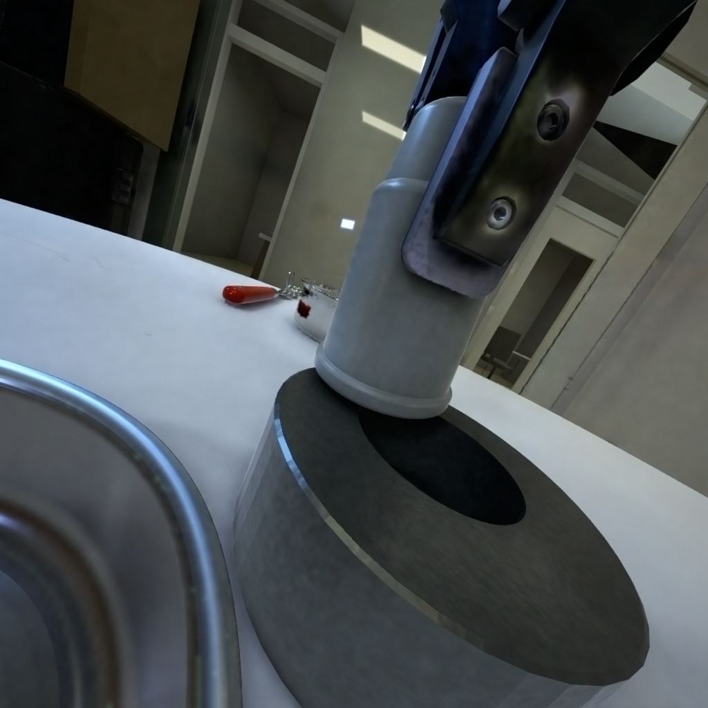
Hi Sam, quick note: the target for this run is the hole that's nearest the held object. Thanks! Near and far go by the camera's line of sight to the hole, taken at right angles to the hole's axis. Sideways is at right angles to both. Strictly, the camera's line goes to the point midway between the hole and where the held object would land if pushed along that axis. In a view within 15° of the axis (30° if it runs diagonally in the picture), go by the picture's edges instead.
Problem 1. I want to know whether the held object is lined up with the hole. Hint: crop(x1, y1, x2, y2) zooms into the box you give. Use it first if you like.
crop(220, 290, 600, 670)
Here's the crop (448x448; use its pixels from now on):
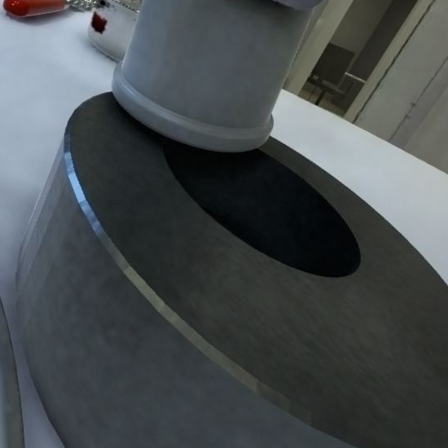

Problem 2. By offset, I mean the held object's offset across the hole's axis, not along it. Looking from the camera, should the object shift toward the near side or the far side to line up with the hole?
Near side

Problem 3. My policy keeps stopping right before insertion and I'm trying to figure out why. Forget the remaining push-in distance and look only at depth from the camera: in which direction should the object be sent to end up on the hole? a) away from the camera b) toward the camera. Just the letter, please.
b

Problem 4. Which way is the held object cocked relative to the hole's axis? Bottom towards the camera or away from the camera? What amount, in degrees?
Away, 7°

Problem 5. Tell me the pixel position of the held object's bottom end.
(188, 104)

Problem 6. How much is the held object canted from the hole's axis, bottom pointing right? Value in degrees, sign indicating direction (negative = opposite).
5

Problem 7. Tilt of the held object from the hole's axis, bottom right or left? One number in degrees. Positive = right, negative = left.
5

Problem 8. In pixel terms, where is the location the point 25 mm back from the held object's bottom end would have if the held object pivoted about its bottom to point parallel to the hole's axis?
(228, 23)

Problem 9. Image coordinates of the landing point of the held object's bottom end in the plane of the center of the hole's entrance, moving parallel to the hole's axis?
(181, 118)

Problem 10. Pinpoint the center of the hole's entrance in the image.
(255, 183)

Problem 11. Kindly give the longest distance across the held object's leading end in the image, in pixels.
165 px

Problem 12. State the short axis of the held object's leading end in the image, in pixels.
67 px

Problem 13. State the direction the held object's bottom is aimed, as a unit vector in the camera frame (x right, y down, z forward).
[-0.28, 0.89, 0.35]
